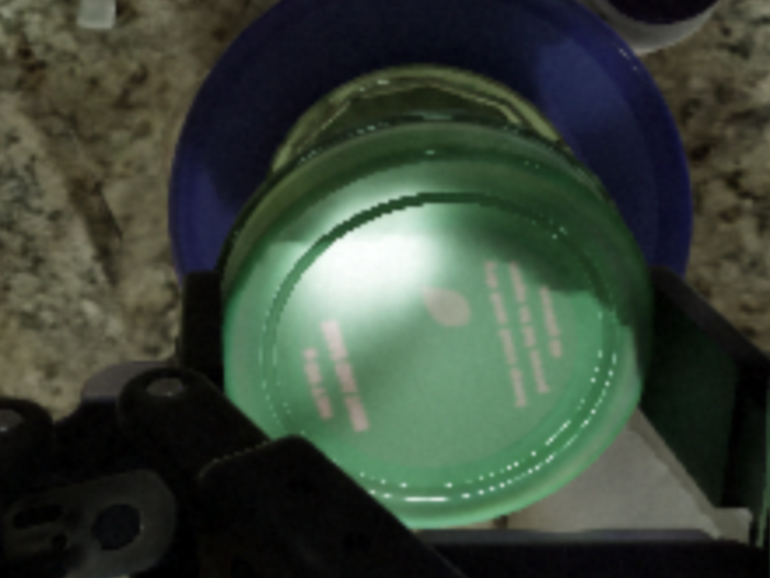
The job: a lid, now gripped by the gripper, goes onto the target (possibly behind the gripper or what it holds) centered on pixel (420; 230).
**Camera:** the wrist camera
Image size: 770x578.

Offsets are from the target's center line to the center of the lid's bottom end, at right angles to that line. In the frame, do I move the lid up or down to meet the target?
up
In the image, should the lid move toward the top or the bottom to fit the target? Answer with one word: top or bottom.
top
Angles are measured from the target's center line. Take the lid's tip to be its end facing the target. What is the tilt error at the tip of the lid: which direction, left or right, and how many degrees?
Left, 8.2°
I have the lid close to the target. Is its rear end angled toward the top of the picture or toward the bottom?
Bottom
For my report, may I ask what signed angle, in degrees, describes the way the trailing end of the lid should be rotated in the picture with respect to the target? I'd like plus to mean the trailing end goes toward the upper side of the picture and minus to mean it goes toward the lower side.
+19.4°
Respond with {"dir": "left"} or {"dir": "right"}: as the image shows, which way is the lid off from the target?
{"dir": "left"}
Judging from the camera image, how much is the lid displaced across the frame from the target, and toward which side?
1.5 mm toward the left
